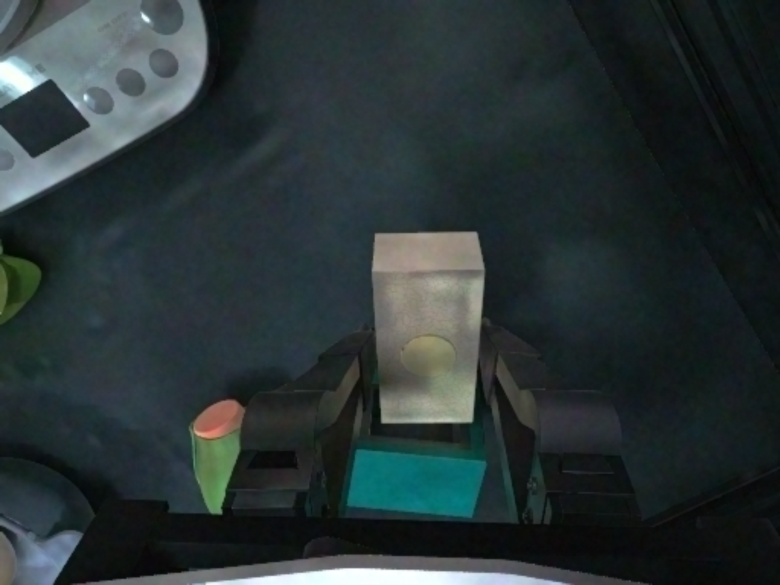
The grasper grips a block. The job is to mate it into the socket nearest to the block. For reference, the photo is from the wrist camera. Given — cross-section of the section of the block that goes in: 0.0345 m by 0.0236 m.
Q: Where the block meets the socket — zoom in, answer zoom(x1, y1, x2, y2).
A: zoom(240, 190, 540, 490)
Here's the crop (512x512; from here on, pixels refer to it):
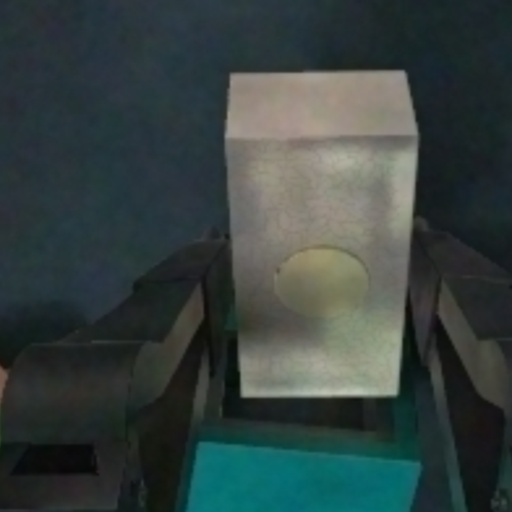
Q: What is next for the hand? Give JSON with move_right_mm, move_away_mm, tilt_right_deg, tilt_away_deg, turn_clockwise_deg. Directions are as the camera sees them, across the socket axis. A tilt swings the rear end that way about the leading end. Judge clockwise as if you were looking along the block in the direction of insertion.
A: {"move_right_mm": -3.3, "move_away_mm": -2.3, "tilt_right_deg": 6, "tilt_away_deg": 2, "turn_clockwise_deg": 2}
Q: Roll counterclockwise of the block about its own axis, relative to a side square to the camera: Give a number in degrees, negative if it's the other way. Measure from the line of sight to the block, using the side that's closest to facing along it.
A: 2
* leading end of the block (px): [317, 357]
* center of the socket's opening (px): [299, 383]
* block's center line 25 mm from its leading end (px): [318, 277]
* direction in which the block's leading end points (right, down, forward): [0.03, 0.80, 0.60]
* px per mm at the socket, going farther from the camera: 3.2
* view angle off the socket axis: 42°
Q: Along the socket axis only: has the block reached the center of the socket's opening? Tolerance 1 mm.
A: no
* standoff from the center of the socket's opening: 7.2 mm
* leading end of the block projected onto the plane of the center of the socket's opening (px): [314, 378]
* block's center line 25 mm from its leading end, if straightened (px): [331, 277]
